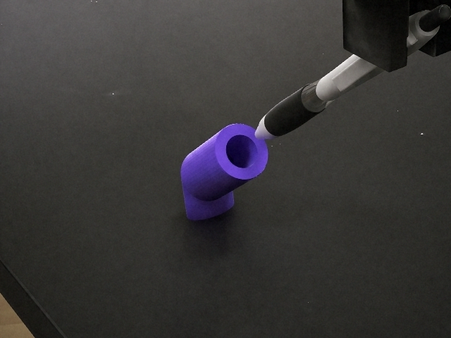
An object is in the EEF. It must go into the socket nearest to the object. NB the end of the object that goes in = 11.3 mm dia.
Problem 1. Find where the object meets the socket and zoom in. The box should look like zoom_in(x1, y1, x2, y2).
zoom_in(210, 100, 310, 200)
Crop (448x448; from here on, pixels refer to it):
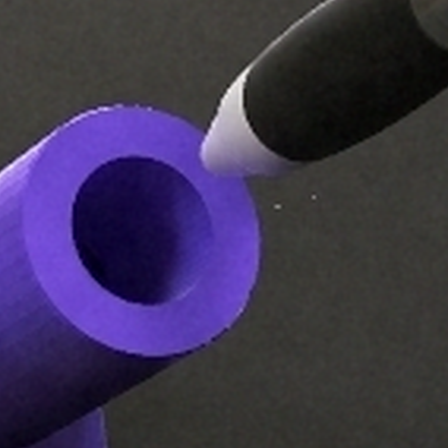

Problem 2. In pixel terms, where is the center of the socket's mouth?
(142, 230)

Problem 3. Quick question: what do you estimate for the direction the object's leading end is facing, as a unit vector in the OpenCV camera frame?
[-0.33, 0.21, 0.92]

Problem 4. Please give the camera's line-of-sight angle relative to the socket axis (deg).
28°

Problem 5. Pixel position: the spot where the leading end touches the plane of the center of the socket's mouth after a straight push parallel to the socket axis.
(204, 166)

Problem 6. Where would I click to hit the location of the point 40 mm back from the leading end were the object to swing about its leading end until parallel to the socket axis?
(418, 22)

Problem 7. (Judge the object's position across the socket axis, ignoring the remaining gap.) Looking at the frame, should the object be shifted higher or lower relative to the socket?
Lower

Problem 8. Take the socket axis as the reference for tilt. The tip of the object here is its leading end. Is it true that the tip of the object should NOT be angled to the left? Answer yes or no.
no

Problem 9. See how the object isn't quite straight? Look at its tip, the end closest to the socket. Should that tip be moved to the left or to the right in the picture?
Left

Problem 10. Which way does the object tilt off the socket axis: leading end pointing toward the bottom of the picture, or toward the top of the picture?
Up

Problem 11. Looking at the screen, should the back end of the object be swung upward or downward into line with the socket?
upward
